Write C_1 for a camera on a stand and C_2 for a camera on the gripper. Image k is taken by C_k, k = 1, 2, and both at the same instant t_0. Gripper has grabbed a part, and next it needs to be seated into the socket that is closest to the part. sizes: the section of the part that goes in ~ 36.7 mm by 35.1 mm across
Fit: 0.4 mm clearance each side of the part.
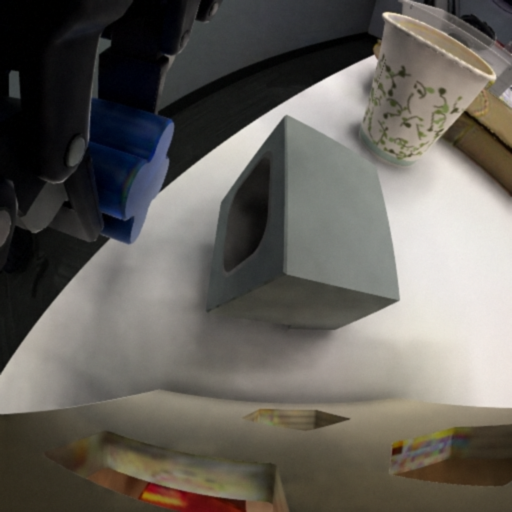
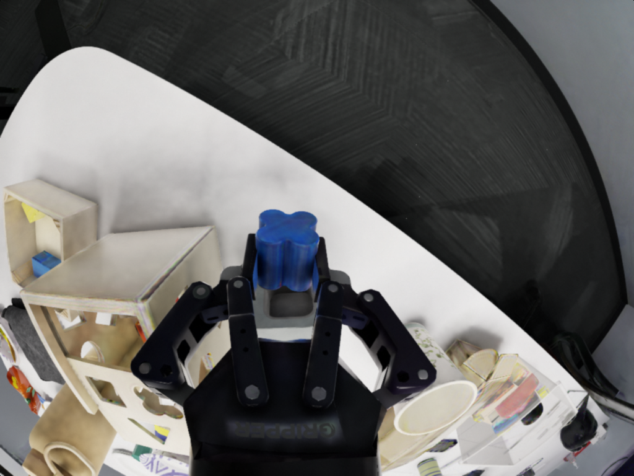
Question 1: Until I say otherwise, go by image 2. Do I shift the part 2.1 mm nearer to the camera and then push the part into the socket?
Not yet. That move goes the wrong way. Swing the part's back end 9° to the left and 5° nearer to the camera, pivoting on its leading end. Shift the part 2.1 mm further from the camera. Then push it straight in.
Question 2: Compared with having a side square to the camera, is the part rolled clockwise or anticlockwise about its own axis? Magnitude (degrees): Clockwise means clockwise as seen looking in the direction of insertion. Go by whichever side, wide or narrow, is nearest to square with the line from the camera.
Anticlockwise, 1°
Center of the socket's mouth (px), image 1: [244, 215]
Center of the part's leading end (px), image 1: [150, 183]
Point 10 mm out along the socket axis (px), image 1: [218, 206]
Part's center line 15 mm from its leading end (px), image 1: [110, 170]
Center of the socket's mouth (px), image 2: [289, 297]
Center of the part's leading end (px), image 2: [284, 272]
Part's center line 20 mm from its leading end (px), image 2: [285, 250]
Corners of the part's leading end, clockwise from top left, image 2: [260, 254], [309, 256], [312, 293], [255, 290]
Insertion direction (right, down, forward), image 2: [0.01, 0.71, 0.70]
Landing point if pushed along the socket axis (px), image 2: [288, 299]
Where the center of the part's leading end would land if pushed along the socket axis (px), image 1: [247, 212]
